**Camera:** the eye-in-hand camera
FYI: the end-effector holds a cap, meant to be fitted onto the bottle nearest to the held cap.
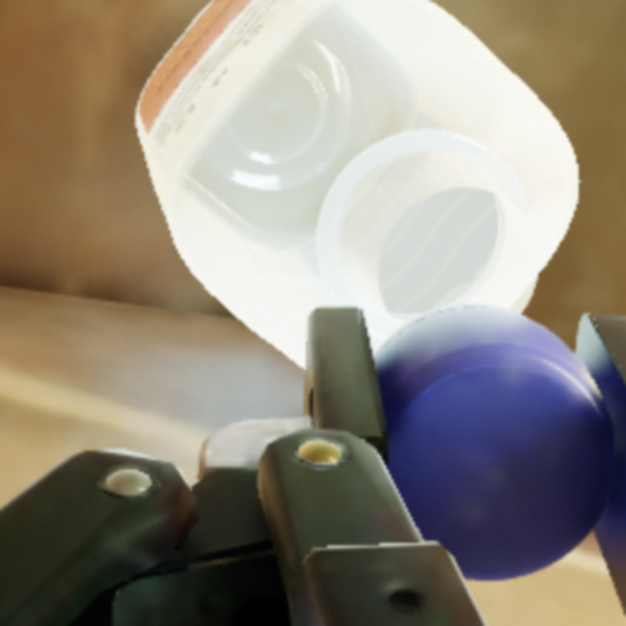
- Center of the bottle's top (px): [459, 269]
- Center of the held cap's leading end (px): [466, 410]
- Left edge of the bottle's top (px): [377, 272]
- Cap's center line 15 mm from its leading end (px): [484, 449]
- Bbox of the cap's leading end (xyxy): [353, 300, 578, 516]
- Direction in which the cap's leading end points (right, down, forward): [0.00, -0.22, 0.98]

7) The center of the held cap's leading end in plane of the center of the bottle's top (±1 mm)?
No
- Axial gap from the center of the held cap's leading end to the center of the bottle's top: 15 mm
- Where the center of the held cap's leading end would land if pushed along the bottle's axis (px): [435, 373]

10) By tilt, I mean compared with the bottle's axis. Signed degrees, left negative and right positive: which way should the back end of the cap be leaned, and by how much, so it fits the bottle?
+9°

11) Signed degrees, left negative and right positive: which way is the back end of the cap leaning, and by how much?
-9°

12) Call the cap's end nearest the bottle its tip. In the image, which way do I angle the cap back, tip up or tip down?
Tip up

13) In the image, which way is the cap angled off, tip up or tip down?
Tip down

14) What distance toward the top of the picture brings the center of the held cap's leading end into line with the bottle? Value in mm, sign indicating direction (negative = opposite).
15

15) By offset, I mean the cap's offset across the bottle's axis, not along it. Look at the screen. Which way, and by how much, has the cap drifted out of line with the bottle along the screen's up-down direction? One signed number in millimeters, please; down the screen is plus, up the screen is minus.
+15 mm
